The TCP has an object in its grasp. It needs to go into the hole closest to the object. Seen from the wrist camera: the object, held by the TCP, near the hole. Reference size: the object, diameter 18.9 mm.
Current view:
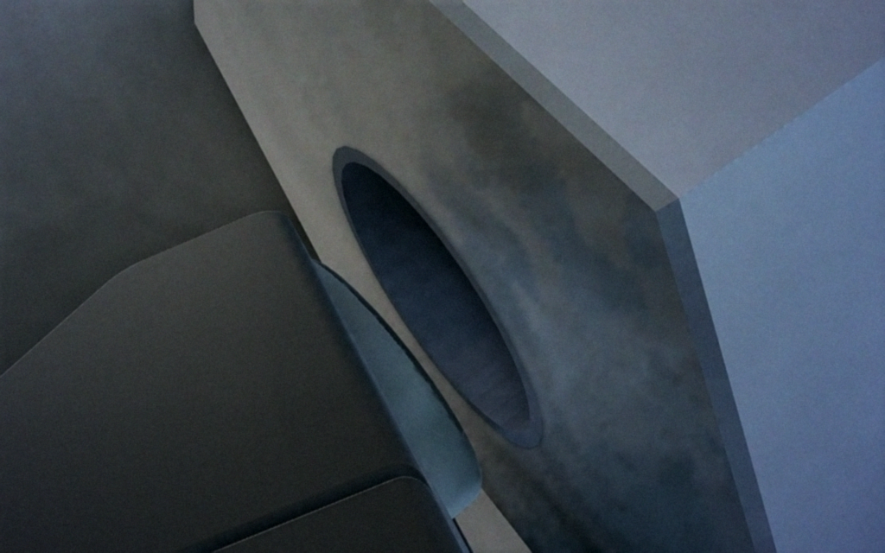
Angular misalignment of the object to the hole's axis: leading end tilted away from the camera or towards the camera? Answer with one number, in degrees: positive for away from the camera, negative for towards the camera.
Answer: 2
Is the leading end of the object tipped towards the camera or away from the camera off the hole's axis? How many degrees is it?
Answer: Away, 2 degrees
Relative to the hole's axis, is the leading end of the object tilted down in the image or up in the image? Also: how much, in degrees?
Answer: Up, 4 degrees
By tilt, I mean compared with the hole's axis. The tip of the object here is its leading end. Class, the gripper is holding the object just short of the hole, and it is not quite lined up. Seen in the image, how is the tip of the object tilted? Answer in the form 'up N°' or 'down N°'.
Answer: up 4°
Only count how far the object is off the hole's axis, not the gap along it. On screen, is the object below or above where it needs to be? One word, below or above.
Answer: below
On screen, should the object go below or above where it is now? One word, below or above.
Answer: above
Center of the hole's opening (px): [430, 300]
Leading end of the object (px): [391, 372]
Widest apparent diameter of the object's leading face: 298 px
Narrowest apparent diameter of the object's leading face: 56 px
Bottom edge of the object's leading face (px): [481, 490]
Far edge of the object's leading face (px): [370, 384]
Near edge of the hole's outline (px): [464, 273]
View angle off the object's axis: 79 degrees
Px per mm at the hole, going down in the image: 15.2
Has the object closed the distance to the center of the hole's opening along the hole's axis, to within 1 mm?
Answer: No
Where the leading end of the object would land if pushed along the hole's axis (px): [451, 331]
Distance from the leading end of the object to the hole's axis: 2.5 mm
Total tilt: 4 degrees
